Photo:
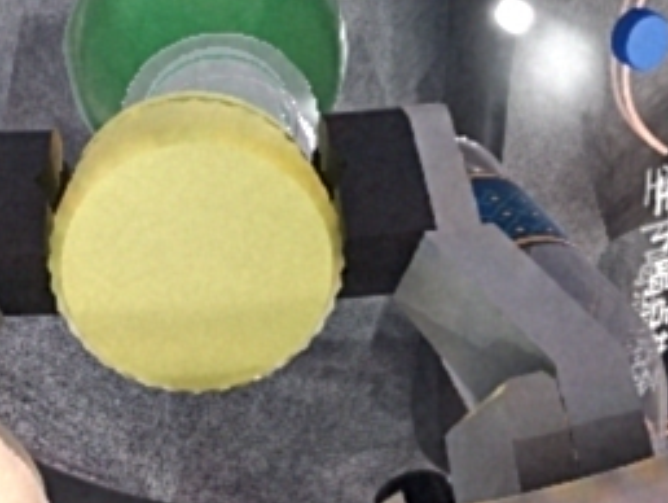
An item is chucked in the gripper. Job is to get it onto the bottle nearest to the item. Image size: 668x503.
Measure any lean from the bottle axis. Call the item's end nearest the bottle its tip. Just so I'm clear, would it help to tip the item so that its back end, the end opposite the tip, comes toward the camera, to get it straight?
No
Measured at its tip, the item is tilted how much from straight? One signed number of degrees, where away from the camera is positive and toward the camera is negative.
+10°
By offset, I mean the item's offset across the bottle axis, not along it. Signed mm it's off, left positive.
5 mm
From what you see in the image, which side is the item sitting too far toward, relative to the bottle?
The left
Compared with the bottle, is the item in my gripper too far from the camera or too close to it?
It's too close to the camera.
